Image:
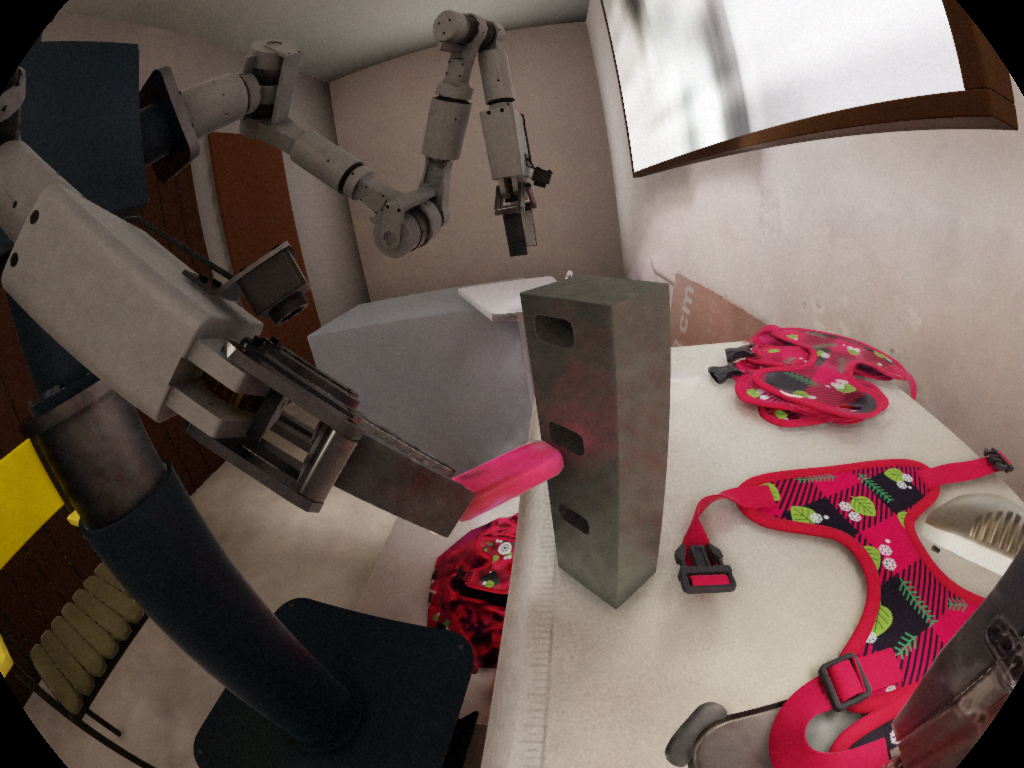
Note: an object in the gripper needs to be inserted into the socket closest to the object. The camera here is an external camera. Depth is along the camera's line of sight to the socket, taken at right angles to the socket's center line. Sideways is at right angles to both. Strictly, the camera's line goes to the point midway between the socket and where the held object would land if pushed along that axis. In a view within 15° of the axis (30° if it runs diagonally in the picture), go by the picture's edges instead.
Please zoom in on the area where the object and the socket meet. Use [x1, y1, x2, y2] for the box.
[450, 340, 640, 530]
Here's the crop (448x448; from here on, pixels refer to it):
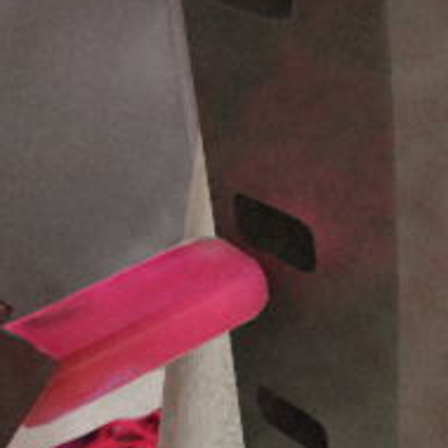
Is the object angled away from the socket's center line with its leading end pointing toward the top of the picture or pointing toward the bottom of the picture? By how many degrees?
Down, 4 degrees
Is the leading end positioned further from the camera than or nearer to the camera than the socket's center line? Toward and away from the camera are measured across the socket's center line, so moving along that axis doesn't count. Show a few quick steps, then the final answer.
Leading end at (244, 265), socket at (273, 232)
Gap along the axis ≈ 4.9 mm
Pushed straight in, it lands at (260, 255)
Its miss has a component of 23.3 px further from the camera
Scale that way ≈ 2.46 px/mm
Offset = 23.3 / 2.46 = 9.5 mm
So: Further
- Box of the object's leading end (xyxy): [216, 234, 272, 297]
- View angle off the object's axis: 63 degrees
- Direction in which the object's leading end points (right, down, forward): [0.84, -0.33, 0.43]
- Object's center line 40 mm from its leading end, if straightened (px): (95, 353)
